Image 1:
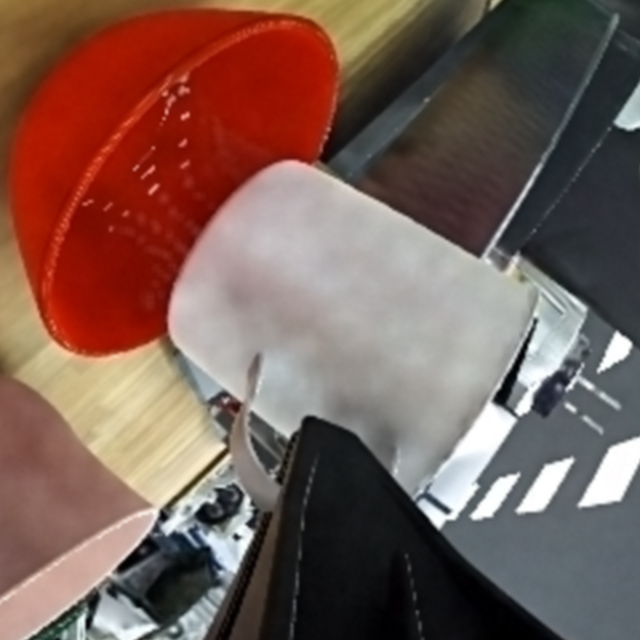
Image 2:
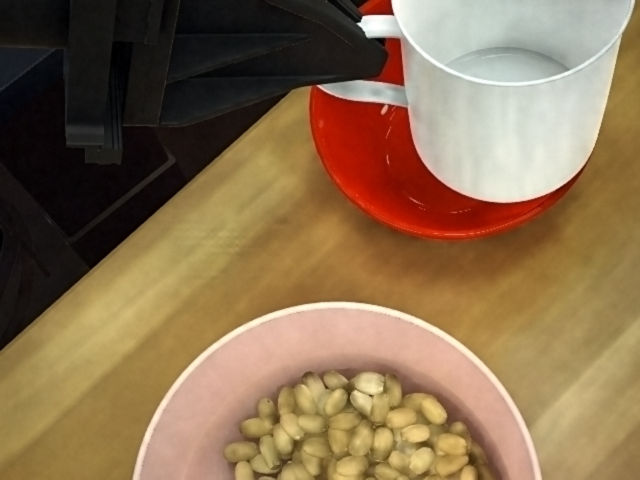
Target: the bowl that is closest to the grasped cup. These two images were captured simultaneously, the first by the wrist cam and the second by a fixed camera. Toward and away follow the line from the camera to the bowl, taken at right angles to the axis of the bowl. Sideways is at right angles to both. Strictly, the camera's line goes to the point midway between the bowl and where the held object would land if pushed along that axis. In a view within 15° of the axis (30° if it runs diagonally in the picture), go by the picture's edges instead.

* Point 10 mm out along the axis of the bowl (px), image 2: (452, 88)
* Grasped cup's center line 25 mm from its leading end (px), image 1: (306, 299)
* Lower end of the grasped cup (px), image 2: (503, 125)
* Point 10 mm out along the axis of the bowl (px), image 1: (237, 227)
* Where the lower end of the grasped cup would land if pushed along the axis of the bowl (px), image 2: (502, 134)
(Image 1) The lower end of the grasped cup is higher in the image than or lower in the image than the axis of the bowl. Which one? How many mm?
5.6 mm lower
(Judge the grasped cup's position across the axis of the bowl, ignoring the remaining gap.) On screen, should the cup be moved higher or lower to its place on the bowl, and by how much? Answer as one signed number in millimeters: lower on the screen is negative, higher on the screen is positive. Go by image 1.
+5.6 mm
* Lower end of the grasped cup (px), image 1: (239, 254)
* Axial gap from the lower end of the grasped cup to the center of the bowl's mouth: 7.5 mm
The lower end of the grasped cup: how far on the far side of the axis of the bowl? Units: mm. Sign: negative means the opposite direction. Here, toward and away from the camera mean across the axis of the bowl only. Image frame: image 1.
22.7
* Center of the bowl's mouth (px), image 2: (452, 101)
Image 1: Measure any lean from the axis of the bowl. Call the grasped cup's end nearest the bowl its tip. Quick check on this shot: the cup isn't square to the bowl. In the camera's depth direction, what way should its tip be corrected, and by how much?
Toward the camera, 3.0°
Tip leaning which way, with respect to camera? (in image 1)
Away from the camera.
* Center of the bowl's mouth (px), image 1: (210, 205)
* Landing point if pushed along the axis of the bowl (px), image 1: (222, 240)
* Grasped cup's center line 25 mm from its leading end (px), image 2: (505, 87)
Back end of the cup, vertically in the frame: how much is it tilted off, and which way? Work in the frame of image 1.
5.0°, up
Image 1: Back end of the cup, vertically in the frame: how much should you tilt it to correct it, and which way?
5.0°, down
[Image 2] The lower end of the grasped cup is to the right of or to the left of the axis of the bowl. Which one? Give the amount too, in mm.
19.3 mm right
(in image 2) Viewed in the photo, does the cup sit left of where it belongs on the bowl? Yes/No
No
